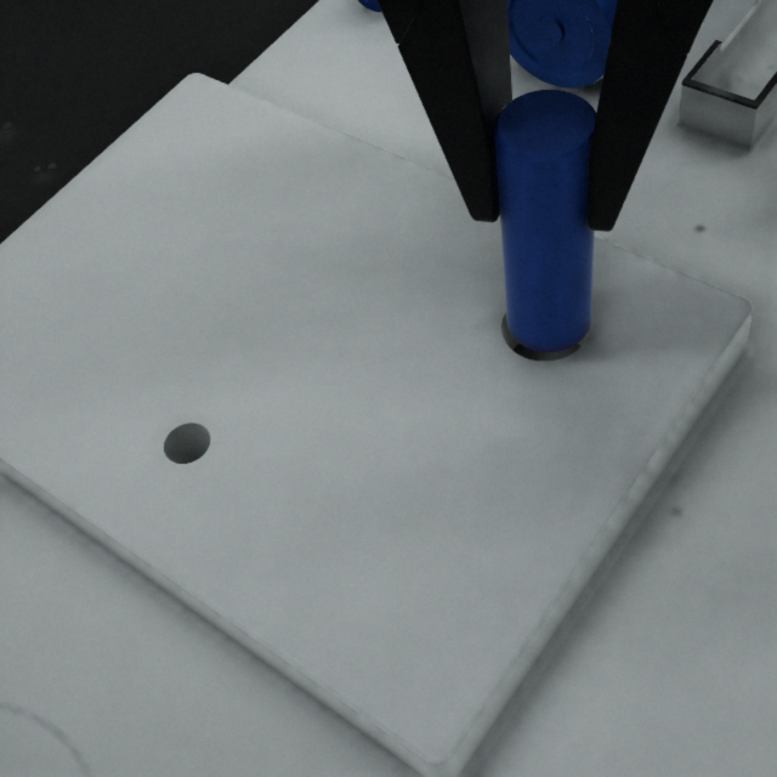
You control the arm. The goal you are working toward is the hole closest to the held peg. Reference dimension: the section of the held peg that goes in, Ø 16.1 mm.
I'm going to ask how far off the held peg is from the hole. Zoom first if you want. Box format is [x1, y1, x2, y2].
[330, 0, 720, 390]
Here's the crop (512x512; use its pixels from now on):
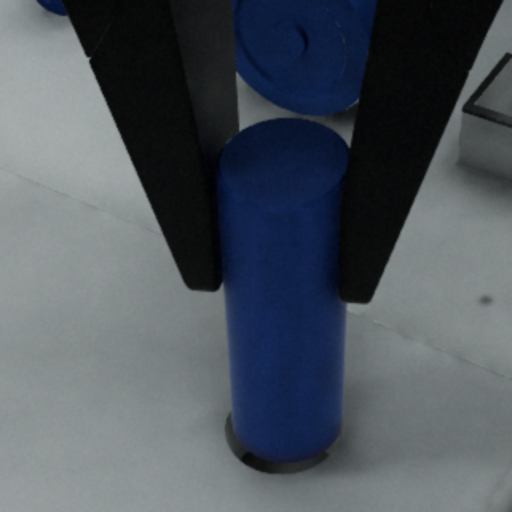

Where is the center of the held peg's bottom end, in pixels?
(287, 421)

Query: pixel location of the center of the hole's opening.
(282, 427)

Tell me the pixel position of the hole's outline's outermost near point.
(284, 473)

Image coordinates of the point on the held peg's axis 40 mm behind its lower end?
(280, 221)

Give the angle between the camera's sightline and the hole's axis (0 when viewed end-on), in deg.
37.7°

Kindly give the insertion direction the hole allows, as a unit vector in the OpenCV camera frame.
[0.15, 0.56, 0.81]

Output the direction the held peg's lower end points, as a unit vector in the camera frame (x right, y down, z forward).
[0.14, 0.56, 0.81]

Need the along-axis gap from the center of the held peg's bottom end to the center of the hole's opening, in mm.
2 mm

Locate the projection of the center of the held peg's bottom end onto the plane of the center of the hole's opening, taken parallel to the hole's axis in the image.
(287, 430)

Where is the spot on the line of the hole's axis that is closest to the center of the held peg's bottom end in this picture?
(282, 417)

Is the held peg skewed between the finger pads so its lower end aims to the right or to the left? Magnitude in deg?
left, 0.8°

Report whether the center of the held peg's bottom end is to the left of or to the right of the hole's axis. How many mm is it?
right, 1 mm

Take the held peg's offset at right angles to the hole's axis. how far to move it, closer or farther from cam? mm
farther, 1 mm

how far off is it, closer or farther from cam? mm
closer, 1 mm

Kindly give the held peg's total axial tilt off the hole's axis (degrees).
0.5°
